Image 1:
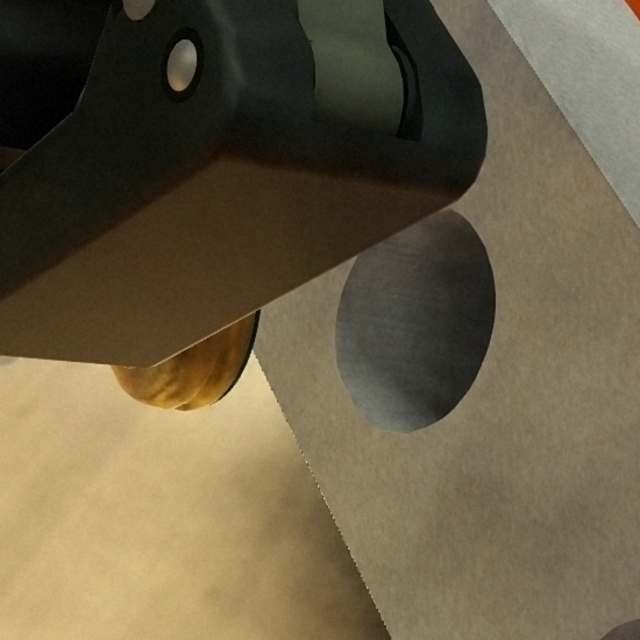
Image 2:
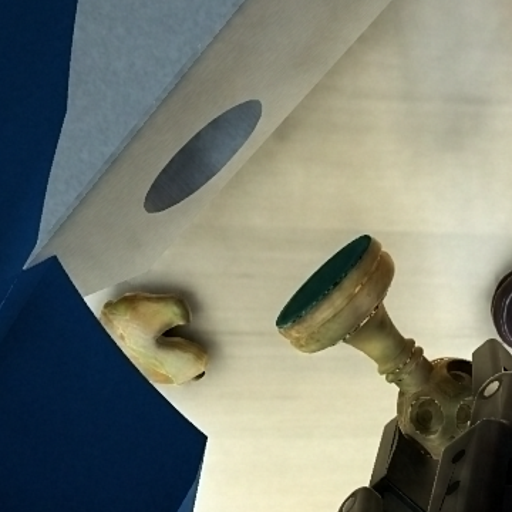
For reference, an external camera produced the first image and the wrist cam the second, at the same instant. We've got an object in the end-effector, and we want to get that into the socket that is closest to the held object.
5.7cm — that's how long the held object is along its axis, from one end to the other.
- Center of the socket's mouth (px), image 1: (412, 319)
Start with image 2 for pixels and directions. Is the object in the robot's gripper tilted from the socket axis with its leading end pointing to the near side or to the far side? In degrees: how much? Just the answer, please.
Near side, 10.5°
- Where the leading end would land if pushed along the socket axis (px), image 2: (207, 160)
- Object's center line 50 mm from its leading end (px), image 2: (459, 422)
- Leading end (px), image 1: (210, 294)
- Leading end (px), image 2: (320, 279)
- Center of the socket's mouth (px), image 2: (205, 157)
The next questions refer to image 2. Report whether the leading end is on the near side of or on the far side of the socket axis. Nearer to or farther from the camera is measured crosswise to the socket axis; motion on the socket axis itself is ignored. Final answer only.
Far side
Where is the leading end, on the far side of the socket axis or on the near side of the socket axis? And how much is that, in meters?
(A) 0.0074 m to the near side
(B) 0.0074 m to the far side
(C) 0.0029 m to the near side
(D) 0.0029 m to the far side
D
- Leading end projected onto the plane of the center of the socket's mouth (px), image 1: (399, 327)
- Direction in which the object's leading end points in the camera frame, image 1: [0.82, 0.06, 0.57]
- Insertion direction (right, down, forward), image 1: [0.71, 0.15, 0.69]
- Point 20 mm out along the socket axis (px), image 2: (274, 230)
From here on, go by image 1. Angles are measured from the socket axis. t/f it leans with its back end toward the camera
false
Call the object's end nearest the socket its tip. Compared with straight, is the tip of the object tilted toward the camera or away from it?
The tip is tilted 8.8° toward the camera.
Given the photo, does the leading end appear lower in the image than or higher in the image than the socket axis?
Lower
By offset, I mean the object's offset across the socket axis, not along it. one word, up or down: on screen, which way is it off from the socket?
down
